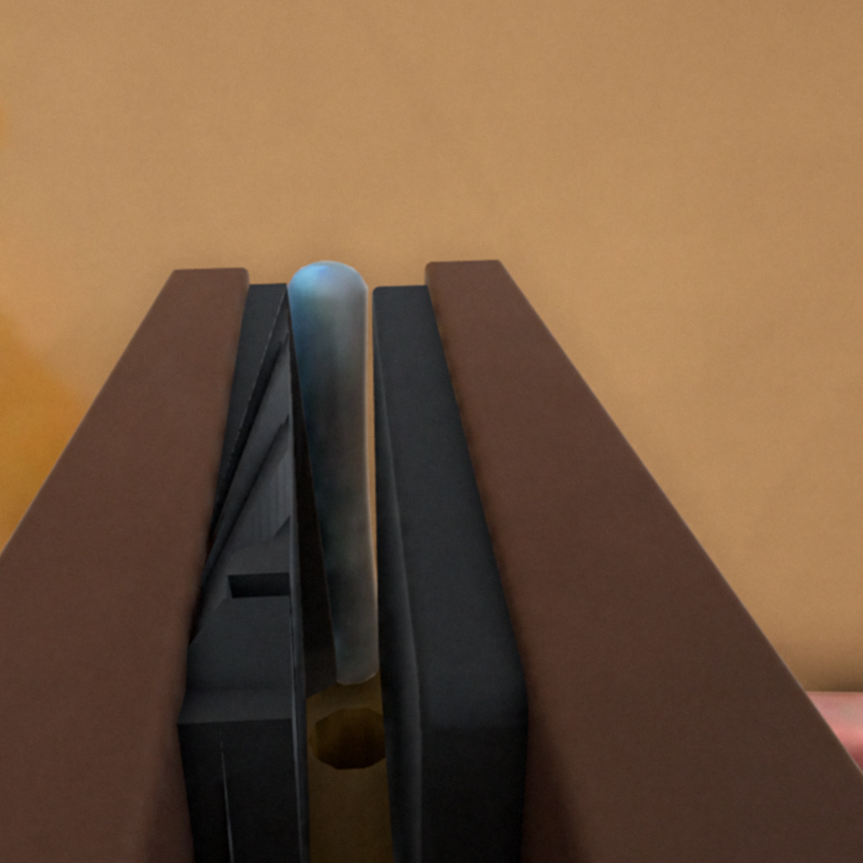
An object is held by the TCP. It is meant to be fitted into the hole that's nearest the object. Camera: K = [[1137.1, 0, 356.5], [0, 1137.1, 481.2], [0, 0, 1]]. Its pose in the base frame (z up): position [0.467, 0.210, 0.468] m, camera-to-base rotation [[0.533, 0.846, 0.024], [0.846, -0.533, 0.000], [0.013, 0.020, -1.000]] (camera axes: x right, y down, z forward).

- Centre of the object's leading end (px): (351, 673)
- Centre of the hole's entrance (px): (353, 737)
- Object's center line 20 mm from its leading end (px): (335, 422)
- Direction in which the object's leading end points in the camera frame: [0.05, 0.86, 0.50]
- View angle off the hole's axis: 43.1°
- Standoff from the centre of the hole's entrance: 1 mm
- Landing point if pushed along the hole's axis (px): (352, 684)

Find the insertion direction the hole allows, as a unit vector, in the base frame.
[0.72, -0.42, -0.55]

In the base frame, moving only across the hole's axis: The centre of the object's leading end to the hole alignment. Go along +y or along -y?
-y

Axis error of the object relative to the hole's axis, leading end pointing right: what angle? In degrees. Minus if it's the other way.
1.3

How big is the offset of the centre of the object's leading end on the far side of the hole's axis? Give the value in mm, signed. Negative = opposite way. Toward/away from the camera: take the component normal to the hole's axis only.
5

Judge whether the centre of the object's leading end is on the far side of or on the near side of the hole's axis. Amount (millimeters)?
5 mm to the far side

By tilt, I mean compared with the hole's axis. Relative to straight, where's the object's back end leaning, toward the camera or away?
It's leaning away from the camera.

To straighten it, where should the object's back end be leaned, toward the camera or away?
It should be leaned toward the camera.

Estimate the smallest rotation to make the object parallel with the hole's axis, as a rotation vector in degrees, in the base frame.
[2, 4, -1]
